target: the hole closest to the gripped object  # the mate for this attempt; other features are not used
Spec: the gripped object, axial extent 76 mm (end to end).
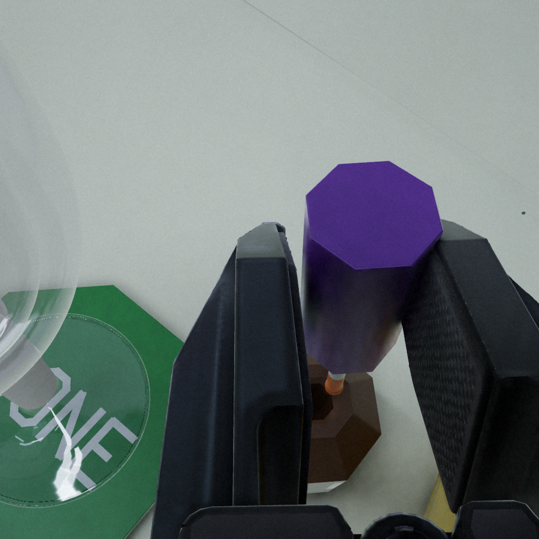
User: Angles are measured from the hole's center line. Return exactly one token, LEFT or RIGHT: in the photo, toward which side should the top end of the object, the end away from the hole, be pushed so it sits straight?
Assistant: RIGHT
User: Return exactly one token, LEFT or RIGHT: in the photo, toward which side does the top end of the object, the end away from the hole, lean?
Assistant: LEFT
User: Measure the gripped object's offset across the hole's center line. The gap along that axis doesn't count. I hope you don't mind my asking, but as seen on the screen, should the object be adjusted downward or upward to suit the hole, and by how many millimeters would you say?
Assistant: Upward, 4.0 mm
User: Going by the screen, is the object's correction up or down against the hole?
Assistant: The correction is up on the screen.
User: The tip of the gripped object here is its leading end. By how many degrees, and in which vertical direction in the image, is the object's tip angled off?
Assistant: 3° down
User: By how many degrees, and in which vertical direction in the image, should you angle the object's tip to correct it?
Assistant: 3° up
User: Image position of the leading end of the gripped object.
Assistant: [333, 388]
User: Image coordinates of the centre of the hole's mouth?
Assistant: [315, 400]
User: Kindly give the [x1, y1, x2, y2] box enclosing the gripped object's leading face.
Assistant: [324, 380, 341, 396]
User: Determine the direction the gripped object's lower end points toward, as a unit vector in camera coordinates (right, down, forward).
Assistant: [0.02, 0.50, 0.87]
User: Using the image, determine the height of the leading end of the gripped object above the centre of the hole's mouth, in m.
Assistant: 0.0289
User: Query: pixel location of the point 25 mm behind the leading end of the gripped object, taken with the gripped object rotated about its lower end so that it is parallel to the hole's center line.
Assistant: [354, 357]
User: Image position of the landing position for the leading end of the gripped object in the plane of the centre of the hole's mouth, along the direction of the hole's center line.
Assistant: [315, 413]
